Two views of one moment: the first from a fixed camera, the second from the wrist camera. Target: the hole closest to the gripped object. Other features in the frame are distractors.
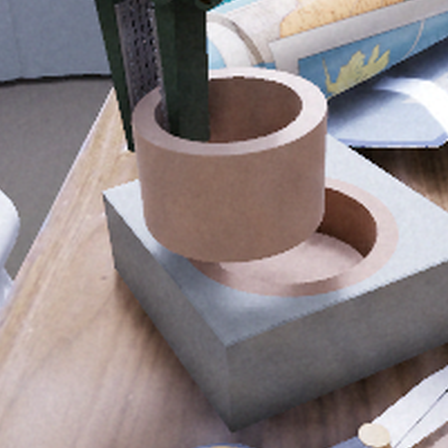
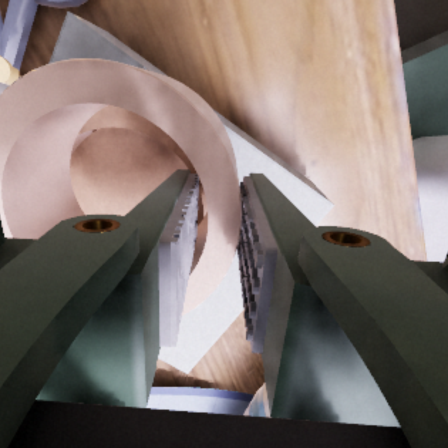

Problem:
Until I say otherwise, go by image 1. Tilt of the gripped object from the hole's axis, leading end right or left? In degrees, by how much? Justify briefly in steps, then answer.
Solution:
Leading end at (232, 209)
50 mm back along its center line: (227, 107)
If it were straight, that would be at (227, 107)
The difference has a component of 0.2 px right
At about 2.48 px/mm, that's 0.2 / 2.48 = 0.1 mm
Its back end leans asin(0.1 / 50) = 0° that way
So: 0°
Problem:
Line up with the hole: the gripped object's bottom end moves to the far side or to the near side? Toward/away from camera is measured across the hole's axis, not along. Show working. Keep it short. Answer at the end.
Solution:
Image 1: leading end at (232, 209), hole at (285, 228)
Image 2: leading end at (141, 181), hole at (122, 216)
Let g be the gap along the axis, d the offset away from image 1's camera, and s the offset to the right in image 1
s ≈ -23.8 mm
In image 1 it looks 8.5 mm out along the axis: 0.82 g + 0.57 d + 0.02 s = 8.5
In image 2 it looks -3.1 mm across the axis (right is positive): 0.94 d - 0.34 s = -3.1
Solving: g = 19.2 mm, d = -11.9 mm
So: Far side
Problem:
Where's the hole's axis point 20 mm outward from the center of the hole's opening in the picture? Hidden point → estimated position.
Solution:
(285, 192)
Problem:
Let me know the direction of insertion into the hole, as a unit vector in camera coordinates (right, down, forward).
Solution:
[0.13, 0.81, 0.58]
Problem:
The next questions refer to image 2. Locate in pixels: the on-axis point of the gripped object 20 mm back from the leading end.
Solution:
(129, 193)
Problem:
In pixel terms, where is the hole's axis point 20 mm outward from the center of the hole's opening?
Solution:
(110, 230)
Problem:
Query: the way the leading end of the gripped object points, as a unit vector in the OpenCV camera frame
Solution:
[0.08, -0.48, 0.88]
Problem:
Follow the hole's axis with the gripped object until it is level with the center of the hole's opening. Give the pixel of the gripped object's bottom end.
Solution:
(150, 172)
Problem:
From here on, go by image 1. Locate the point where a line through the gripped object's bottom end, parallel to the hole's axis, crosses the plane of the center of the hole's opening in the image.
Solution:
(234, 245)
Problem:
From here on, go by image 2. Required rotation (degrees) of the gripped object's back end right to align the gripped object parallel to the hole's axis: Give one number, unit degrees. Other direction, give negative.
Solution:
0
